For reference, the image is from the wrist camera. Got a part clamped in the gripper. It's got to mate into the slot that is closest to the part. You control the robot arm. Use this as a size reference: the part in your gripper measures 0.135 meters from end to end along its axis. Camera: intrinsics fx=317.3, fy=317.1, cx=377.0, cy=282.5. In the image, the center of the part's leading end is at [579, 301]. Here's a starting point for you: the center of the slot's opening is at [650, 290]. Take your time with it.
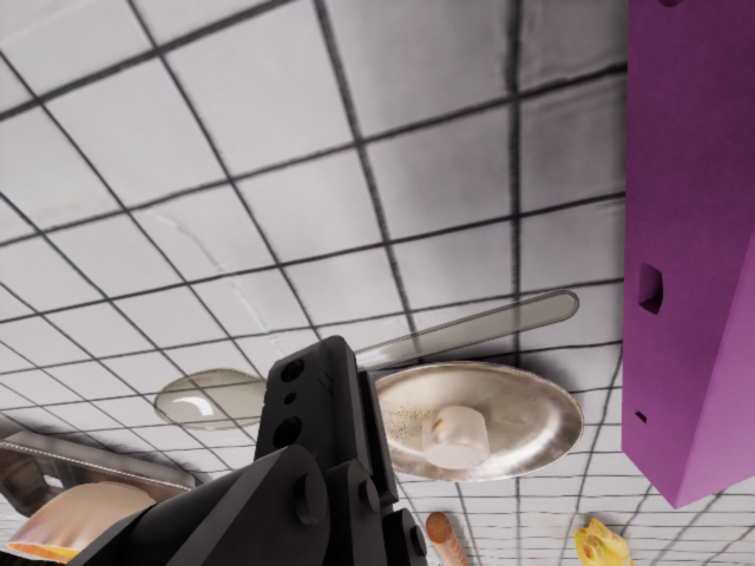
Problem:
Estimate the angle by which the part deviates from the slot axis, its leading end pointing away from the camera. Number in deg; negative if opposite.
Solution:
-9.3
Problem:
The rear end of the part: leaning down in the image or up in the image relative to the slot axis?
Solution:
up
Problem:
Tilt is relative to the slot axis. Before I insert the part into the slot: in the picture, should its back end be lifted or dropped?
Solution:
Dropped
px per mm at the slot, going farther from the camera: 2.8
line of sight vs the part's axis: 76.0°
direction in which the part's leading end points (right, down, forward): [0.91, -0.31, -0.27]
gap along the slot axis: 15 mm
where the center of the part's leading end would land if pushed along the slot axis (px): [639, 272]
